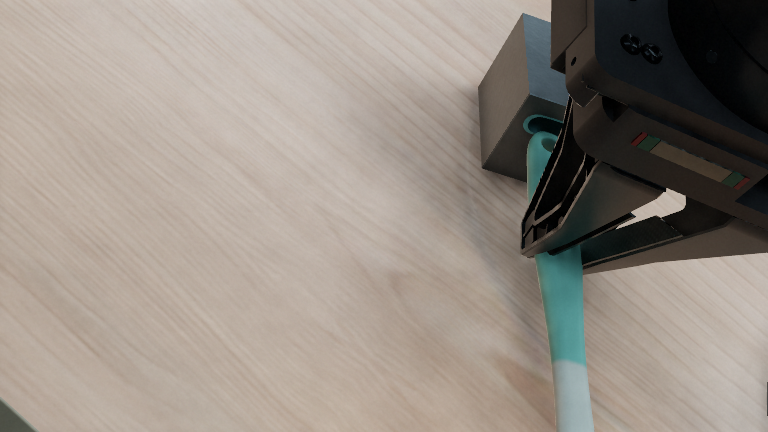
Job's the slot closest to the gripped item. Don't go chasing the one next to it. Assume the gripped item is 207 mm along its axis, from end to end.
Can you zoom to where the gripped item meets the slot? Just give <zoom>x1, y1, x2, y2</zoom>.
<zoom>480, 70, 600, 190</zoom>
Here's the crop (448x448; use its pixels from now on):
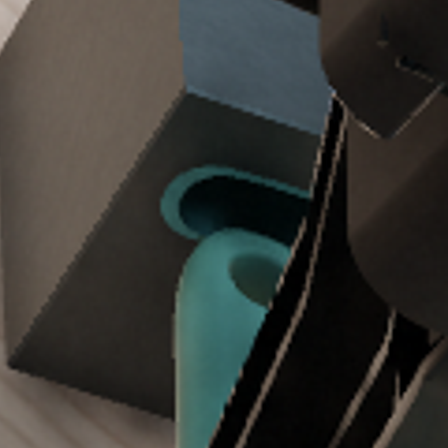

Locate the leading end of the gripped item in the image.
[247, 244]

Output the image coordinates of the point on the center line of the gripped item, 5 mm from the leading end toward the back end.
[251, 280]

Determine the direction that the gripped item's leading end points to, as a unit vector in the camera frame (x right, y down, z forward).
[0.02, -0.69, 0.73]

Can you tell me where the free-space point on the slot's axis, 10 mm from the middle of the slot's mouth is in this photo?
[276, 297]

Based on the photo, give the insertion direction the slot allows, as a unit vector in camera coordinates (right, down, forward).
[0.02, -0.71, 0.70]

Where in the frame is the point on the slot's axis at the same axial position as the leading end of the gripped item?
[270, 237]

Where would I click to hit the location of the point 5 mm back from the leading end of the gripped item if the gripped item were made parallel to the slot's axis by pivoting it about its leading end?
[250, 281]

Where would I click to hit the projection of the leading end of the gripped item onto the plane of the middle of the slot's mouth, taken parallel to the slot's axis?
[245, 230]

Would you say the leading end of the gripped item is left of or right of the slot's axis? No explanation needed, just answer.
Left
